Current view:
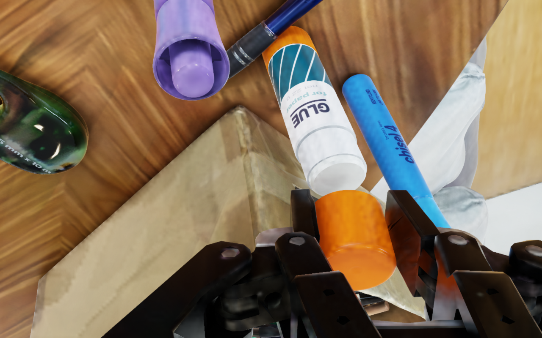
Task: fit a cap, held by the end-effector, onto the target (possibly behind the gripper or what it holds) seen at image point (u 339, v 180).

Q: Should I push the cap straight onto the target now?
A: No. Tilt the cap's back end 8.1° to the right and 7.9° away from the viewer, pivoting on its leading end. Shift the cap 2.6 mm to the right and 1.5 mm toward the viewer. Then slide it straight on.
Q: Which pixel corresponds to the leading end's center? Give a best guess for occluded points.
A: (345, 214)
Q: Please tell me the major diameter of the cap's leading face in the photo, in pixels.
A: 74 px
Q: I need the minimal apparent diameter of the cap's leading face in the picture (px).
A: 48 px
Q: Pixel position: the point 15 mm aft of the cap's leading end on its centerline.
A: (350, 246)
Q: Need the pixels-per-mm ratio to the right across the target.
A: 2.5
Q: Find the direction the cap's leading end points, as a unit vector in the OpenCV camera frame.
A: [0.00, -0.67, 0.74]
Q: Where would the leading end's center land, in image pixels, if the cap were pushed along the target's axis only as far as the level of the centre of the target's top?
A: (334, 185)
